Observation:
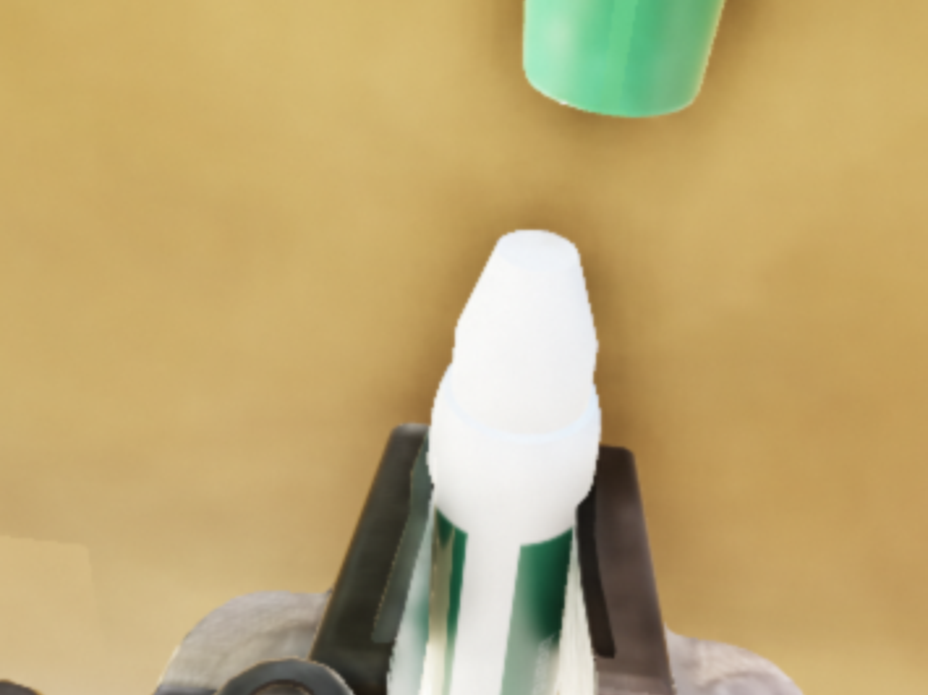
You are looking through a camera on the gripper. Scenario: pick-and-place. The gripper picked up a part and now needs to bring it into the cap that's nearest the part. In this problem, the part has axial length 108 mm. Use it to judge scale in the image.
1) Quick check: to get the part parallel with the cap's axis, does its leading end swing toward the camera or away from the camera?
Toward

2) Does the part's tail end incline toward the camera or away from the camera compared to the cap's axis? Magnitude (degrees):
Toward, 4 deg

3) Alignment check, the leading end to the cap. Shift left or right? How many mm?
Right, 4.6 mm

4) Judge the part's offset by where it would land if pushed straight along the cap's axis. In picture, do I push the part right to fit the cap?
Yes

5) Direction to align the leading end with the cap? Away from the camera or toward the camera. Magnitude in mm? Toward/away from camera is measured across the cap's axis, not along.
Away, 2.5 mm

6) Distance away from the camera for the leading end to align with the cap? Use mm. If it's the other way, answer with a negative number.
2.5

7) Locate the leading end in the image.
[537, 250]

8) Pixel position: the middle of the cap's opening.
[610, 78]

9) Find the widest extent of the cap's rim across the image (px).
160 px

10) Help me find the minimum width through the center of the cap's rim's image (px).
62 px

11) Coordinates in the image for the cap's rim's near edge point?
[608, 112]

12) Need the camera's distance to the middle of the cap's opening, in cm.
8.5 cm

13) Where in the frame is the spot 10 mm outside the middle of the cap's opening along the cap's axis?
[596, 173]

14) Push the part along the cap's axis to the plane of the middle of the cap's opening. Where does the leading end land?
[558, 82]
